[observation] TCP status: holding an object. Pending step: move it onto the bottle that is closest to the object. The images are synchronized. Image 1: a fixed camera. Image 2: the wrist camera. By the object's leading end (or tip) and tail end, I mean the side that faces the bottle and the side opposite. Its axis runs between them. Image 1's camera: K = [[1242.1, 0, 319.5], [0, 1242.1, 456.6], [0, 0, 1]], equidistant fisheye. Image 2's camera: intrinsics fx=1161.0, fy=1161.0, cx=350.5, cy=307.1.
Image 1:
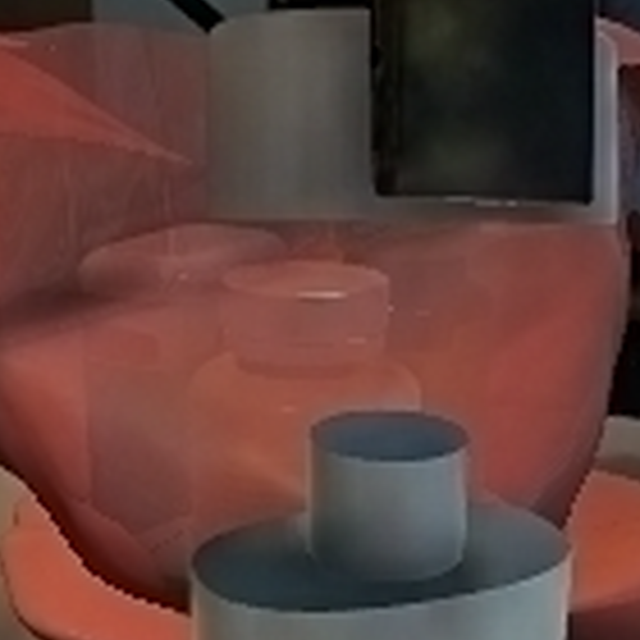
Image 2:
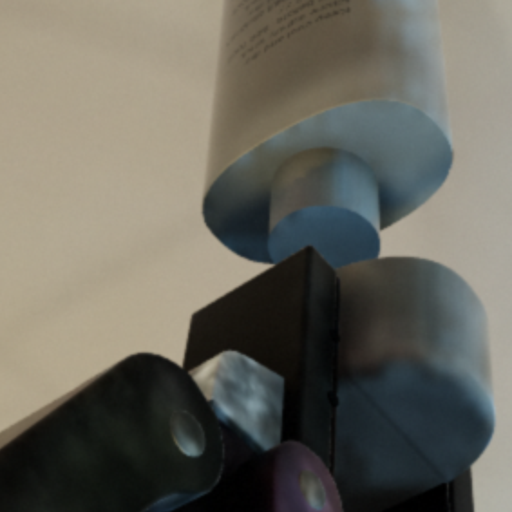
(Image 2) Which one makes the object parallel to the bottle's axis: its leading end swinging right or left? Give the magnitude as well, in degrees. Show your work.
Leading end at [338, 355]
10 mm back along its center line: [335, 403]
If it were straight, that would be at [339, 410]
The difference has a component of 3.6 px left
At about 7.19 px/mm, that's 3.6 / 7.19 = 0.5 mm
Its tail end leans asin(0.5 / 10) = 3° that way, so its leading end points right
Answer: left, 3°
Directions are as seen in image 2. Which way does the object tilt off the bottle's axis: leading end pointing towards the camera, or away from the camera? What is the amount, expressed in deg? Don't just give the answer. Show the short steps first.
Leading end at [338, 355]
10 mm back along its center line: [335, 403]
If it were straight, that would be at [339, 410]
The difference has a component of 6.0 px towards the camera
At about 4.35 px/mm, that's 6.0 / 4.35 = 1.4 mm
Its tail end leans asin(1.4 / 10) = 8° that way, so its leading end points away from the camera
Answer: away, 8°
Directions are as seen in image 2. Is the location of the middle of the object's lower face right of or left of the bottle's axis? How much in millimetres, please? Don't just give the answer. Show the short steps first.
Leading end at [338, 355], bottle at [324, 247]
Gap along the axis ≈ 24.0 mm
Pushed straight on, it lands at [337, 238]
Its miss has a component of 13.3 px right
Scale that way ≈ 6.26 px/mm
Offset = 13.3 / 6.26 = 2.1 mm
Answer: right, 2.1 mm
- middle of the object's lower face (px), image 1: [418, 219]
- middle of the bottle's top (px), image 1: [388, 433]
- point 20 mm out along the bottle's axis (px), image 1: [394, 258]
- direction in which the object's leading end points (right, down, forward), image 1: [0.00, 0.98, 0.20]
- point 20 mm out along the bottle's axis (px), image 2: [324, 342]
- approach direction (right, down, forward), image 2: [-0.01, -0.74, 0.67]
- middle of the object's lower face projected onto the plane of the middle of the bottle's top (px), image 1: [410, 430]
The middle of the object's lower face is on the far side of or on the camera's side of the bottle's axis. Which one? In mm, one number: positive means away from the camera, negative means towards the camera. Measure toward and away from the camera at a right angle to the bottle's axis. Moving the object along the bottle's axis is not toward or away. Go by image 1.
1.5
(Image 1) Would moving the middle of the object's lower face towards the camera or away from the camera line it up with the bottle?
towards
